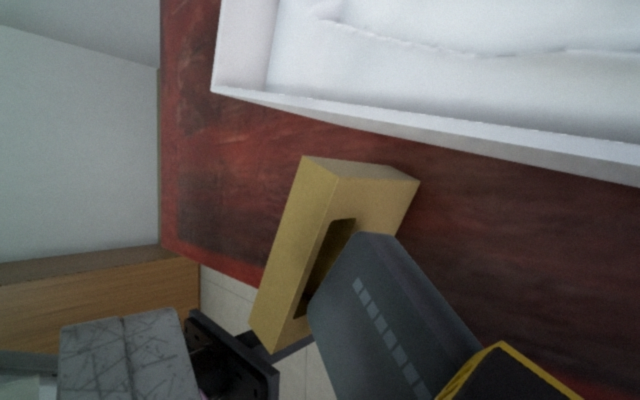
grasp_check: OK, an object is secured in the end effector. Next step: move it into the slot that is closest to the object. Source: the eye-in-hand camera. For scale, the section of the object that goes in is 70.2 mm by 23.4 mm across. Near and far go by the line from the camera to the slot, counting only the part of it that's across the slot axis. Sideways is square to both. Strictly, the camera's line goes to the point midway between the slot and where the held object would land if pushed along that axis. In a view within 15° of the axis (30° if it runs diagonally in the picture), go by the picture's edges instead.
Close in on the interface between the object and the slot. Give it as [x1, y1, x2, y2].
[210, 120, 490, 400]
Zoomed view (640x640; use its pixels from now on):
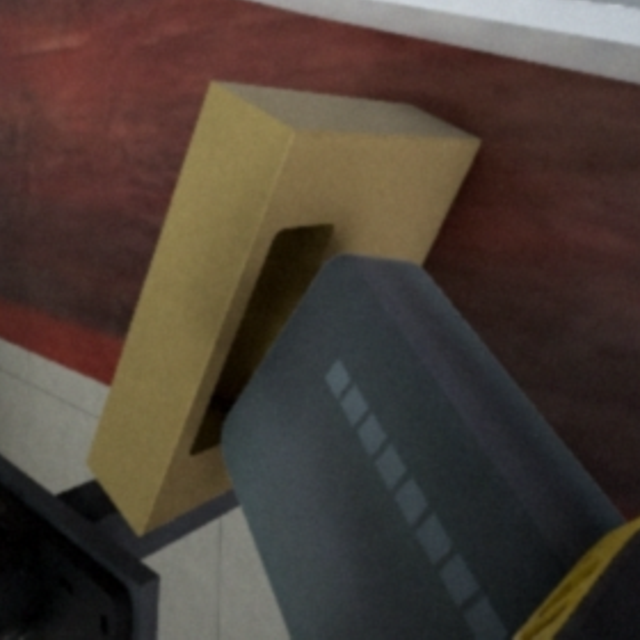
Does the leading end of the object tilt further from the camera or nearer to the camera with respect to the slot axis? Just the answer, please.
further
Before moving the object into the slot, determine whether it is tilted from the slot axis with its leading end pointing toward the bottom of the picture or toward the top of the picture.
up
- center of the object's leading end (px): x=304, y=345
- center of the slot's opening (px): x=260, y=342
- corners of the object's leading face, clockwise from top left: x=328, y=248, x=400, y=257, x=285, y=422, x=216, y=426
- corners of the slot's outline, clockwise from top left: x=276, y=229, x=337, y=222, x=248, y=432, x=186, y=459
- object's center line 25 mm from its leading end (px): x=350, y=430
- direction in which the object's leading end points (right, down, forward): [-0.36, -0.59, 0.72]
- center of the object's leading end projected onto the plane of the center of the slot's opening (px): x=275, y=320
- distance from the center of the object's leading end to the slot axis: 6.9 mm
